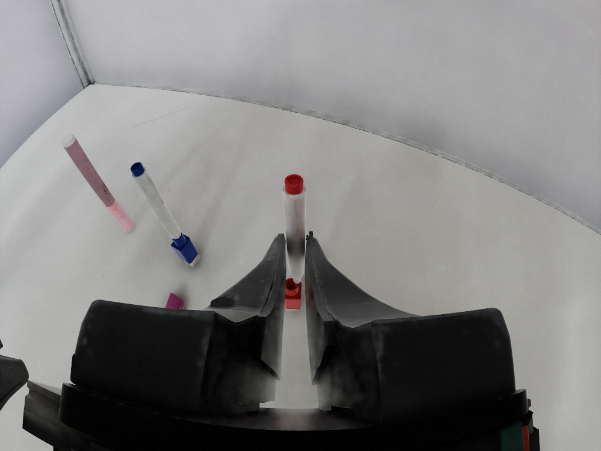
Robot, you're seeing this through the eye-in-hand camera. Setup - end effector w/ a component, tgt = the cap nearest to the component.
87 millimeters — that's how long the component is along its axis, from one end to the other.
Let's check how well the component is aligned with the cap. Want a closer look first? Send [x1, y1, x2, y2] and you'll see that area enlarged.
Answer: [240, 220, 340, 320]
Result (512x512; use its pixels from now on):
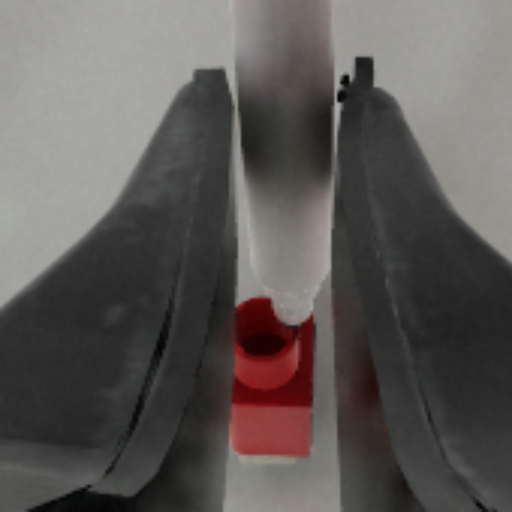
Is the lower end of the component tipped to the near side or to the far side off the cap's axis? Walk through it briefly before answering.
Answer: If it were straight, the component would be seen about 22° from end-on
It's seen about 27° from end-on
Its tail end leans 27 - 22 = 5° to the far side, so its lower end points to the near side
So: near side
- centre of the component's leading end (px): [293, 321]
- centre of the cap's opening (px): [262, 328]
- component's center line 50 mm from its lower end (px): [285, 80]
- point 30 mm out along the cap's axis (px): [256, 223]
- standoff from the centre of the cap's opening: 1.1 mm
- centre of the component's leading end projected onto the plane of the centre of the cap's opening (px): [293, 325]
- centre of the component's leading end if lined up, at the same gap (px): [262, 325]
